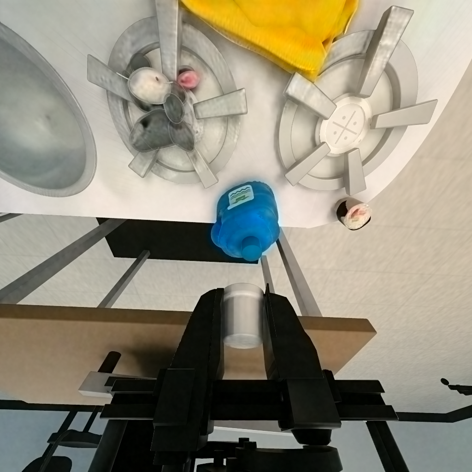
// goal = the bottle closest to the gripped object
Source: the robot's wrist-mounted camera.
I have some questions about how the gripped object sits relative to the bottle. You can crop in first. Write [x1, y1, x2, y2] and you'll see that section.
[170, 230, 330, 390]
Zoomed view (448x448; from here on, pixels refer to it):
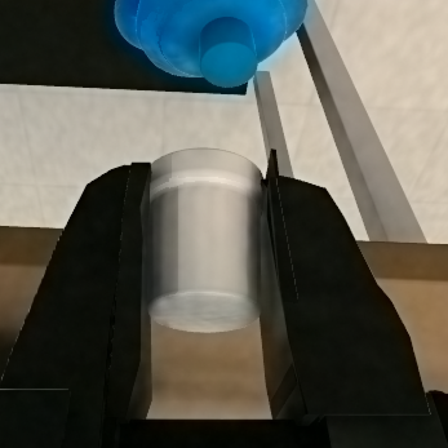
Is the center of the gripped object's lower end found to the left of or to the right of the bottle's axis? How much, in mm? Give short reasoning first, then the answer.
Leading end at (202, 181), bottle at (228, 66)
Gap along the axis ≈ 32.9 mm
Pushed straight on, it lands at (200, 77)
Its miss has a component of 29.5 px left
Scale that way ≈ 3.77 px/mm
Offset = 29.5 / 3.77 = 7.8 mm
So: 7.8 mm left
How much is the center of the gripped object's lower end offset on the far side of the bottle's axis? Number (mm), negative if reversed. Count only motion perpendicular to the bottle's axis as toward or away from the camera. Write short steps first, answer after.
Leading end at (202, 181), bottle at (228, 66)
Gap along the axis ≈ 32.9 mm
Pushed straight on, it lands at (200, 77)
Its miss has a component of 9.6 px to the far side
Scale that way ≈ 2.93 px/mm
Offset = 9.6 / 2.93 = 3.3 mm
So: 3.3
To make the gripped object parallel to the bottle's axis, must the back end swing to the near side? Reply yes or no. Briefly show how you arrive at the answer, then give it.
If it were straight, the gripped object would be seen about 53° from end-on
It's seen about 60° from end-on
Its back end leans 60 - 53 = 7° to the far side, so its leading end points to the near side
So: Yes
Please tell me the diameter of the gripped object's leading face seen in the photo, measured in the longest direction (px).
121
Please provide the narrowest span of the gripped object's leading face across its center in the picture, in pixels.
65
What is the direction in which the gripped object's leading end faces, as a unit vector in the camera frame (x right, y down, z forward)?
[0.02, -0.64, 0.77]
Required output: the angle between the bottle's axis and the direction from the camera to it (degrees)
39
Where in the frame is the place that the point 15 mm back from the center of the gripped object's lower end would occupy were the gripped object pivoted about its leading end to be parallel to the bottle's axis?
(204, 252)
